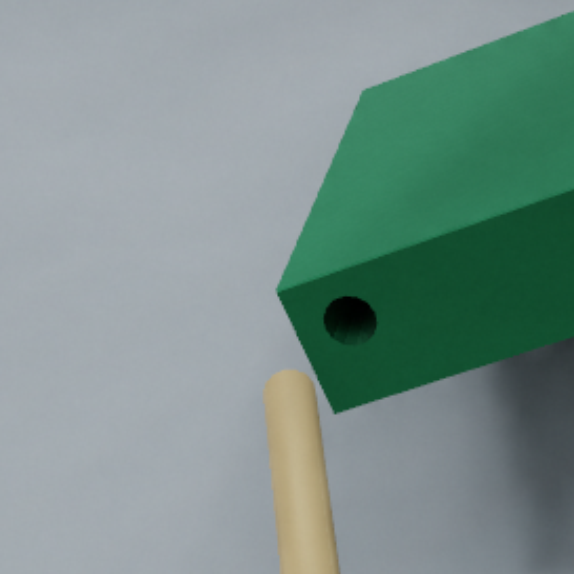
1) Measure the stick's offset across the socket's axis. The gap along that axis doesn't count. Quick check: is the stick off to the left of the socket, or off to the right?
It's off to the left.

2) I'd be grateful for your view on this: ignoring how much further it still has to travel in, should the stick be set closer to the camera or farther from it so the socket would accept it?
farther

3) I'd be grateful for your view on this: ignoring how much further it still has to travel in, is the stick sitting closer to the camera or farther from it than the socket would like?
closer

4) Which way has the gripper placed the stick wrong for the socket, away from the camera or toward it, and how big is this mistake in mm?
Toward the camera, 7.8 mm.

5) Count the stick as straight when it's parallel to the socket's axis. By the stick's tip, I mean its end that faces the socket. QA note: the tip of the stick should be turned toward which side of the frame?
Right
